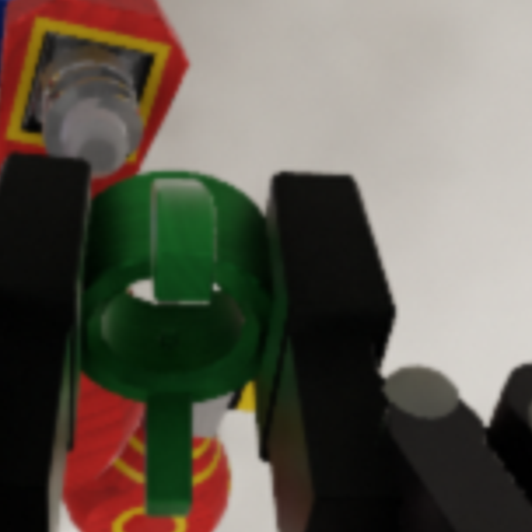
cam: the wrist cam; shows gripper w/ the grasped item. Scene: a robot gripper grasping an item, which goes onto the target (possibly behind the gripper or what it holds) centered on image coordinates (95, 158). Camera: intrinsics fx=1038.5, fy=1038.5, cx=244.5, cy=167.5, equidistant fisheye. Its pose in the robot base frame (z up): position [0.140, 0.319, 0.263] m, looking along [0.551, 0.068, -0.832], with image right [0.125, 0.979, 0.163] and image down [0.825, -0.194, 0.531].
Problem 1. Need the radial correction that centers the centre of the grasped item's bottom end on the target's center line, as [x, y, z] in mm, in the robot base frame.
[0.9, -6.2, 0.0]

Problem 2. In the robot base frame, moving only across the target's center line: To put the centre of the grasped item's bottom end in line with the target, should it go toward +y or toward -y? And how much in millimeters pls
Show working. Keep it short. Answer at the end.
Move to the right ≈ -6.1 mm, along [0.08, 1.00, 0.00]
Move further from the camera ≈ 1.4 mm, along [1.00, -0.08, 0.00]
y: -6.1 × 1.0 + 1.4 × -0.08 = -6.2 mm
Answer: -y, 6.2 mm

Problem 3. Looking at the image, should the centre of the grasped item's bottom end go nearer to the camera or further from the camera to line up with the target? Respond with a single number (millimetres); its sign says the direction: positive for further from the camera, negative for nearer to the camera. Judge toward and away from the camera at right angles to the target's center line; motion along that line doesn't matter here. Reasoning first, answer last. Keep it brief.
Leading end at [170, 246], target at [95, 158]
Gap along the axis ≈ 18.8 mm
Pushed straight on, it lands at [152, 139]
Its miss has a component of 11.2 px nearer to the camera
Scale that way ≈ 8.22 px/mm
Offset = 11.2 / 8.22 = 1.4 mm
Answer: 1.4

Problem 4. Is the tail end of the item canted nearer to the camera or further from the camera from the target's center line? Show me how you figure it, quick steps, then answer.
If it were straight, the item would be seen about 37° from end-on
It's seen about 42° from end-on
Its tail end leans 42 - 37 = 5° further from the camera, so its leading end points nearer to the camera
Answer: Further

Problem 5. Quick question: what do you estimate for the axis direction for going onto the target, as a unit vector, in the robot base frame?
[0.00, 0.00, -1.00]

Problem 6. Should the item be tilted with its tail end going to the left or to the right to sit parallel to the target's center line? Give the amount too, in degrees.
Right, 6 deg

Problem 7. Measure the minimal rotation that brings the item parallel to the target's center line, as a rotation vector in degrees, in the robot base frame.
[-6, -5, 0]
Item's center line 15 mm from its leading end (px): [174, 375]
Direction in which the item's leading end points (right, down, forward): [-0.07, -0.61, 0.79]
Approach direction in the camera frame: [-0.16, -0.53, 0.83]
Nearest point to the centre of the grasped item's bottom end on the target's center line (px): [104, 267]
